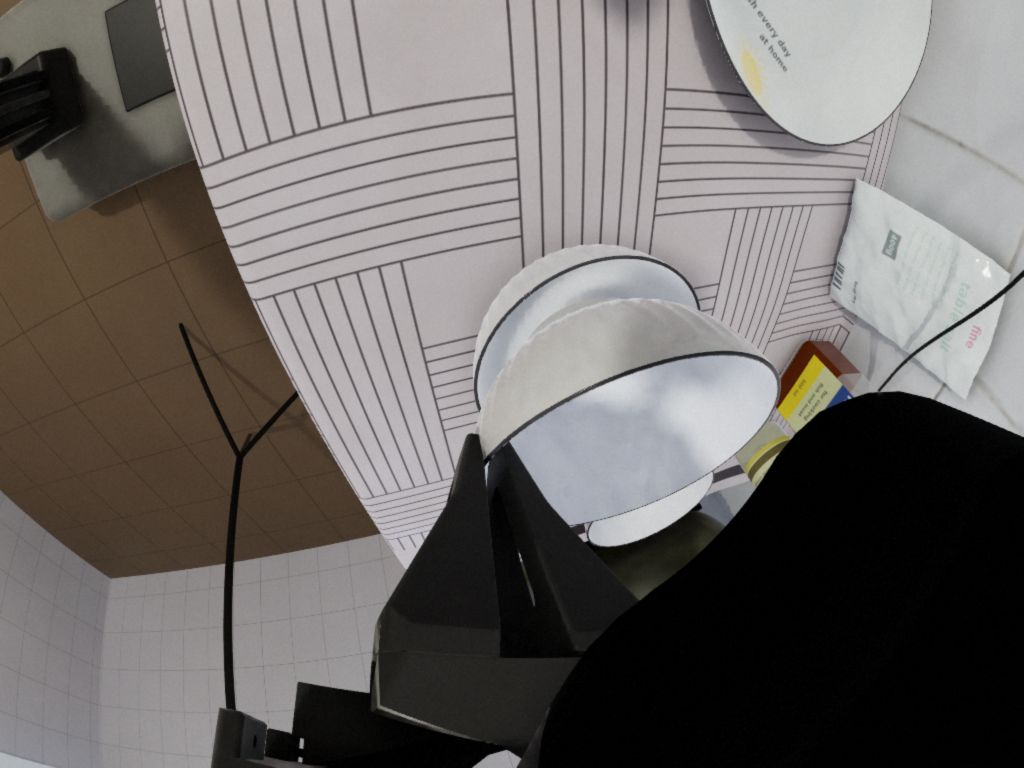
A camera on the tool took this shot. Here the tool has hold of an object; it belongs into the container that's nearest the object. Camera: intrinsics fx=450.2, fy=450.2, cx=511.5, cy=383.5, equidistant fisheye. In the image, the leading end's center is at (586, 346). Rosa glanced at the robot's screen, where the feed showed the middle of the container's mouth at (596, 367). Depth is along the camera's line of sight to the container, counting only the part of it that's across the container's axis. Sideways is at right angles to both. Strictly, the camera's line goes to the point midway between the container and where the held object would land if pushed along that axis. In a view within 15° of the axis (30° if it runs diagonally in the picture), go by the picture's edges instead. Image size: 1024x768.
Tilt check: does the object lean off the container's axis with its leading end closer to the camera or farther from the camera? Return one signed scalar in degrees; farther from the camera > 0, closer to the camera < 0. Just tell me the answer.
-6
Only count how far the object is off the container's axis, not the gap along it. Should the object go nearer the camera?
No
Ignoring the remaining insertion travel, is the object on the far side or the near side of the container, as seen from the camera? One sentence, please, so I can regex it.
It is on the near side.
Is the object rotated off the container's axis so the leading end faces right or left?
Right
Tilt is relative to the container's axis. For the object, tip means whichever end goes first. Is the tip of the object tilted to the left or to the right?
The tip is tilted to the right.
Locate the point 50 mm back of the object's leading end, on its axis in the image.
(629, 450)
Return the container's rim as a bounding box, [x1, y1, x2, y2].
[477, 258, 698, 447]
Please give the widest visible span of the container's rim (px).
241 px
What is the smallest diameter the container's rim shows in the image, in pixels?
161 px
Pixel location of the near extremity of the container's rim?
(543, 285)
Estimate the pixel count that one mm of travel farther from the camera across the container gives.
1.4
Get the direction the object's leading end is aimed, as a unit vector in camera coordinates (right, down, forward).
[-0.22, -0.78, 0.58]
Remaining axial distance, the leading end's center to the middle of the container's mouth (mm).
7.7 mm
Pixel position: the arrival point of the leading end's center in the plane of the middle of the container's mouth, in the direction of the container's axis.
(579, 335)
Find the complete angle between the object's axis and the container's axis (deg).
10°
